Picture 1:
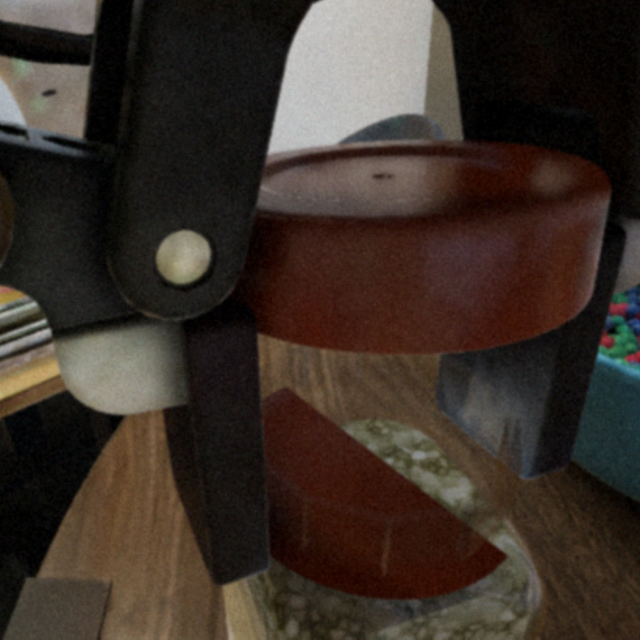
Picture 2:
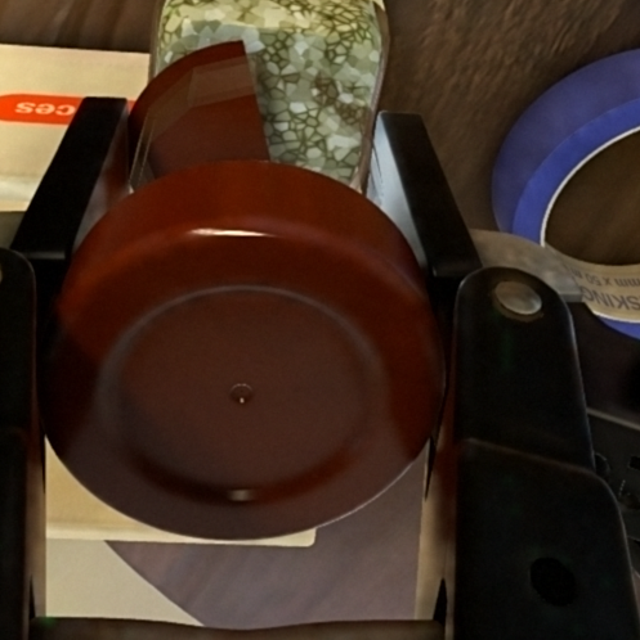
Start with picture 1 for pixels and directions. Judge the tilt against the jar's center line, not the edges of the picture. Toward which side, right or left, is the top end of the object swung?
left
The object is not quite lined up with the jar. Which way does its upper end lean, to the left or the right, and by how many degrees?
To the left, 3°
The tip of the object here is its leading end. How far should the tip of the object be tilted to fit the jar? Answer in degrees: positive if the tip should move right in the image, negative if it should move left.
-3°
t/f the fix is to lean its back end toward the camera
true
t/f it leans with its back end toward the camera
false
